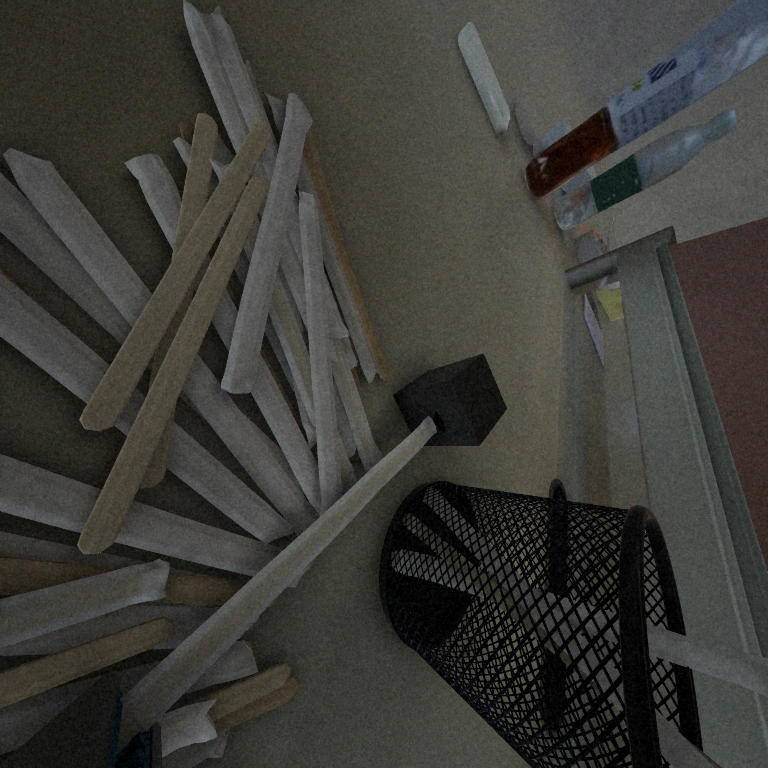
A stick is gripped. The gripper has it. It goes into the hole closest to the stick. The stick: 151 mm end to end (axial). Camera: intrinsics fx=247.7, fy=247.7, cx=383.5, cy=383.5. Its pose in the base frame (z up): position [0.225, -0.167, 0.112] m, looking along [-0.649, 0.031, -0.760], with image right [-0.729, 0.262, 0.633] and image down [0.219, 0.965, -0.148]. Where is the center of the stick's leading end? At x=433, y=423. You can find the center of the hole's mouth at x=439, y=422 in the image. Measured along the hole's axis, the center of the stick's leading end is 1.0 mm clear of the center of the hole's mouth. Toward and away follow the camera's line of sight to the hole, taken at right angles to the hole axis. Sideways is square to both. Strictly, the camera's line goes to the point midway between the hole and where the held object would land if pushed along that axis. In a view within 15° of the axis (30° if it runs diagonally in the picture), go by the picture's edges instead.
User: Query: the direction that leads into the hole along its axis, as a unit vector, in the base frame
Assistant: [-0.98, -0.20, 0.00]

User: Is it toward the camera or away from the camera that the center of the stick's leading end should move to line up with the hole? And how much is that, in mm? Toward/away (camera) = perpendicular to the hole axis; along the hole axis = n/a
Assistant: Toward, 3 mm

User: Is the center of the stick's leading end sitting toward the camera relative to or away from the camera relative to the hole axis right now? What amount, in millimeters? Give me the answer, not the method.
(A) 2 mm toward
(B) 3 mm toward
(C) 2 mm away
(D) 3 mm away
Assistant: D

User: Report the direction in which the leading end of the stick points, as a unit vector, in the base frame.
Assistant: [-0.98, -0.21, 0.00]

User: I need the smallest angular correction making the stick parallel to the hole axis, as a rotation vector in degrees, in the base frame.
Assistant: [0, 0, 0]
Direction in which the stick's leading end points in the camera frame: [0.66, -0.41, 0.63]
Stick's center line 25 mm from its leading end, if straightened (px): x=405, y=449
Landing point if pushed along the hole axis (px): x=434, y=422
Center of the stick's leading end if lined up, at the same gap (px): x=438, y=423
